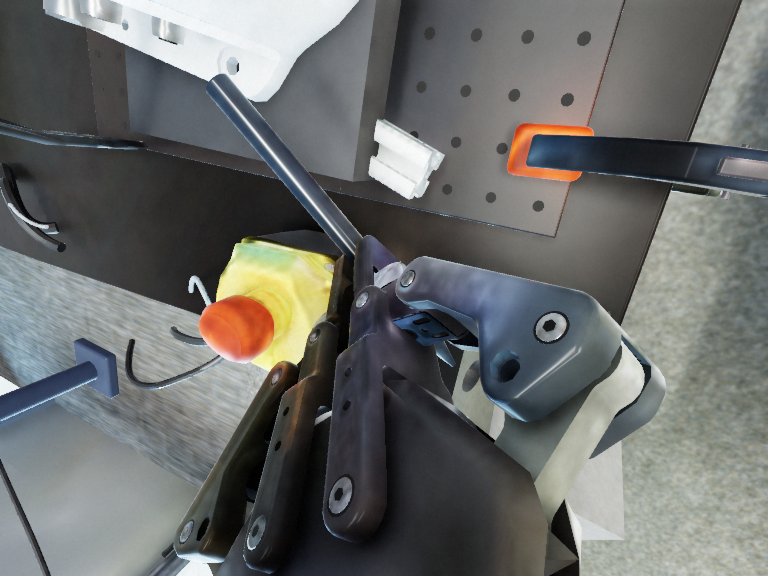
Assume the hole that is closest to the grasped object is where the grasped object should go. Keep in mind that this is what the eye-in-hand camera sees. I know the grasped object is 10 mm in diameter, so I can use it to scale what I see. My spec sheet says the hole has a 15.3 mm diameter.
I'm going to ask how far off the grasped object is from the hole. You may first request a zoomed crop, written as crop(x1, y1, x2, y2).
crop(400, 320, 500, 420)
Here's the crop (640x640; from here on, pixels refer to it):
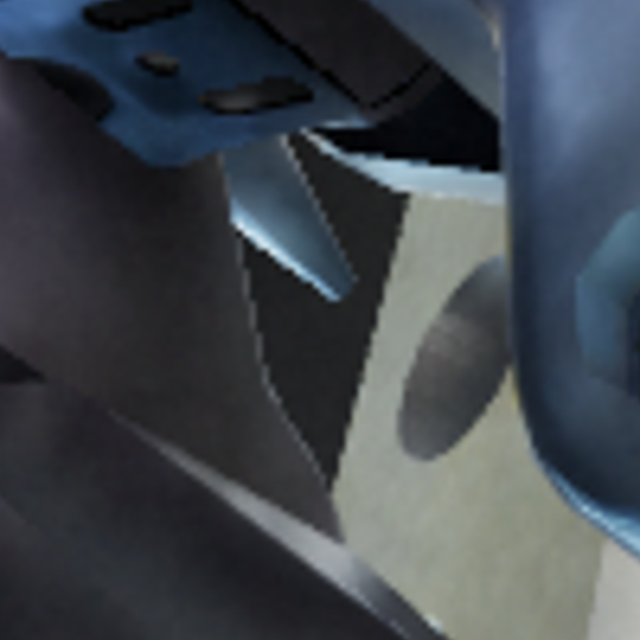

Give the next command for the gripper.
Swing the grasped object's tail end 19.7° toward the bottom of the picture and 6.2° away from the viewer, pivoting on its leading end. Then guide it straight in.
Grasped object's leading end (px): [345, 289]
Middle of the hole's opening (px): [463, 356]
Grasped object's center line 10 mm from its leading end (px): [252, 179]
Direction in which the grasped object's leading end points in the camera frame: [0.64, 0.75, 0.16]
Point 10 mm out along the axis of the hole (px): [335, 285]
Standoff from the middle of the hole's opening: 9 mm
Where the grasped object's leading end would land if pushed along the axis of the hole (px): [462, 354]
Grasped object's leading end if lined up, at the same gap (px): [345, 291]
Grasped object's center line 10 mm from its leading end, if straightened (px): [216, 218]
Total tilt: 20.6°
